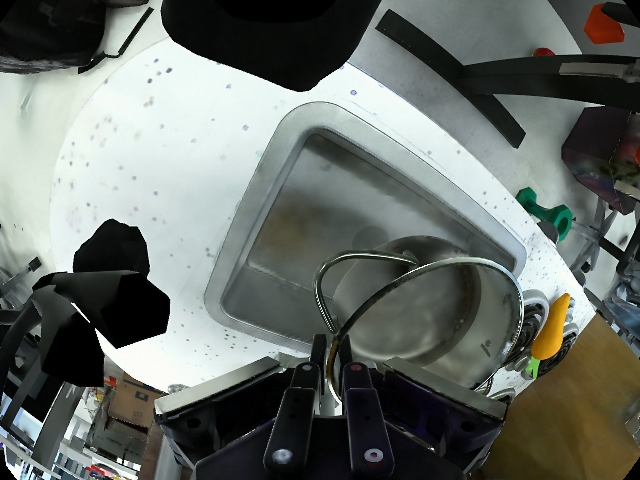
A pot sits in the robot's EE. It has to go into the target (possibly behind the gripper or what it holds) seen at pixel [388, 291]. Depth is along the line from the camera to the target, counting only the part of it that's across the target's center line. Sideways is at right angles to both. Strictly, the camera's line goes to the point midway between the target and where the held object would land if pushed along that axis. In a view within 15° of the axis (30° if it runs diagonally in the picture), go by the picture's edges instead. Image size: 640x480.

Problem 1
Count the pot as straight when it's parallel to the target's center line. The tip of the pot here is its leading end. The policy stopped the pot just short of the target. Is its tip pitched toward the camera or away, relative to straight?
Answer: Its tip is pitched away from the camera.

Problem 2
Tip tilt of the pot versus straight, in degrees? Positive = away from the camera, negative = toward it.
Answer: +8.1°

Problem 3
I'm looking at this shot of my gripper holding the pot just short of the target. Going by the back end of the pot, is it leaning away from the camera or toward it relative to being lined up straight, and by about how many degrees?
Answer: Toward the camera, 8.1°

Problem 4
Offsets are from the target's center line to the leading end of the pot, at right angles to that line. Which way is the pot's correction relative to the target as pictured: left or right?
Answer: Left

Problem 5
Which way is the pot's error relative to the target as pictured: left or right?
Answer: Right

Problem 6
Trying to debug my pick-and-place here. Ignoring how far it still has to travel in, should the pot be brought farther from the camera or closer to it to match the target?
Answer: Closer

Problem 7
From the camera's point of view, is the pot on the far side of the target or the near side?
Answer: The far side

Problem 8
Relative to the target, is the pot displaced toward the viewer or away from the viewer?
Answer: Away from the viewer
